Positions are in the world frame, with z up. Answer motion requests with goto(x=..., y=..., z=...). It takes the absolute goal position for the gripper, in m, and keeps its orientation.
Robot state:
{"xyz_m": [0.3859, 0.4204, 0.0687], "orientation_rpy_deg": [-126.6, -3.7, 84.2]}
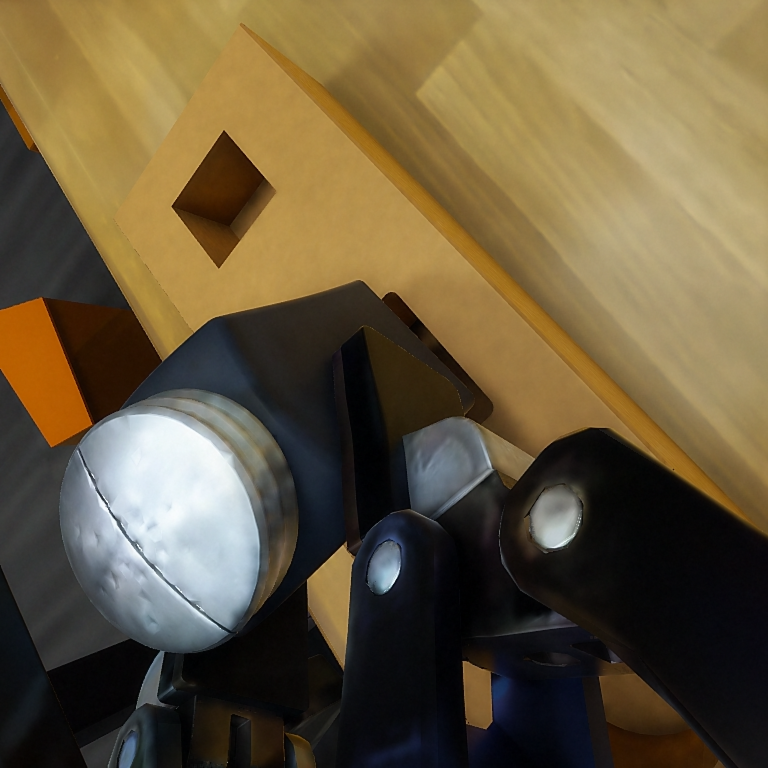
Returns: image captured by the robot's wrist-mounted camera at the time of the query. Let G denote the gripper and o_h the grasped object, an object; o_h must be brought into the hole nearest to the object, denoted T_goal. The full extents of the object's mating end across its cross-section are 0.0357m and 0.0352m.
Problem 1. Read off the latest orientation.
[-126.6, -3.7, 84.2]
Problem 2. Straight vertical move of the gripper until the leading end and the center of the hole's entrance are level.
goto(x=0.3859, y=0.4204, z=0.0618)
